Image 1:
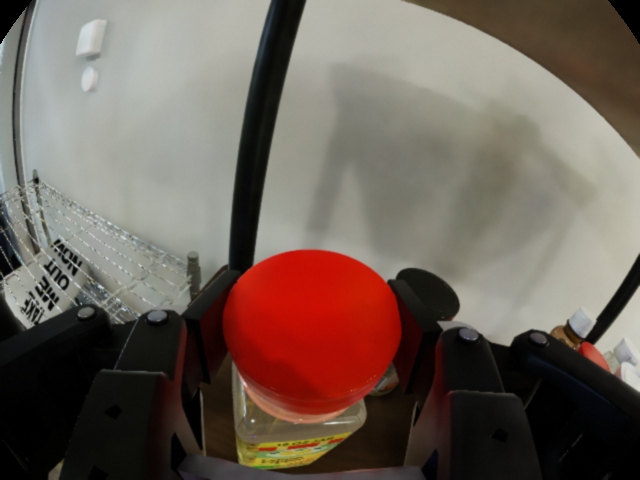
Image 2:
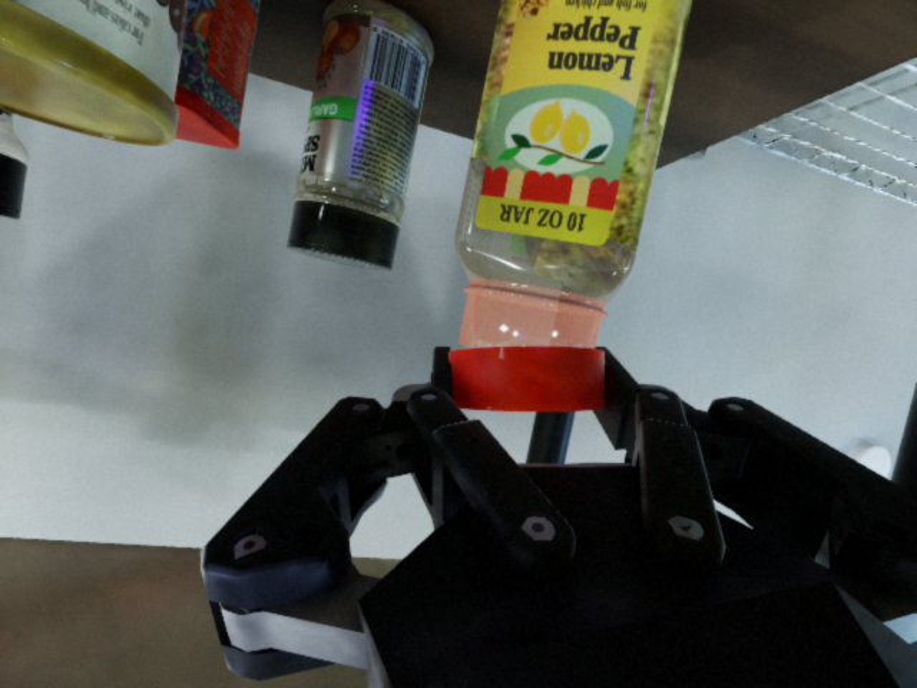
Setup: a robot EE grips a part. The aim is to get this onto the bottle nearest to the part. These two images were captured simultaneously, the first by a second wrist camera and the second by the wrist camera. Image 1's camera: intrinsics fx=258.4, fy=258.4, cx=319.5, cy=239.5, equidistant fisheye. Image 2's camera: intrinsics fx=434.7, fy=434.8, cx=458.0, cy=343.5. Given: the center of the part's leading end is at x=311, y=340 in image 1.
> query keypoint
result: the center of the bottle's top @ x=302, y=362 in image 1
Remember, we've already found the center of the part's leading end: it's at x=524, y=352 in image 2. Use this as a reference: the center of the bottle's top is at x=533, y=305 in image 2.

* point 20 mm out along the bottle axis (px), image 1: x=313, y=334
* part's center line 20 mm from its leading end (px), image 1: x=313, y=308
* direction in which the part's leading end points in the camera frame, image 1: [-0.05, 0.77, 0.64]
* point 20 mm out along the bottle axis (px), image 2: x=522, y=359
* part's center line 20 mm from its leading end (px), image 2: x=524, y=408
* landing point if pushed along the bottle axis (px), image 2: x=533, y=305
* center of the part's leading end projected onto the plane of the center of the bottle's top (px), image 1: x=301, y=364
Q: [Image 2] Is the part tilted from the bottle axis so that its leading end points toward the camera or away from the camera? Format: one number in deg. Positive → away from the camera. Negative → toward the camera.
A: 7
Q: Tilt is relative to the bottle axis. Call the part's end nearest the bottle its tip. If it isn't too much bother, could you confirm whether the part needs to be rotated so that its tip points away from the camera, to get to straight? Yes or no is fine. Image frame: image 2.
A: No
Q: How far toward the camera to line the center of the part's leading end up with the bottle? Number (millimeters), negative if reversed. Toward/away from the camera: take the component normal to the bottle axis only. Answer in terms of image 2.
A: -0.6
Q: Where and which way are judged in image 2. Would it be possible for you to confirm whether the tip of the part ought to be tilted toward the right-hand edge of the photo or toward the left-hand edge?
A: It ought to be tilted toward the right-hand edge.
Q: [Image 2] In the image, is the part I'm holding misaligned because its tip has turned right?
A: No
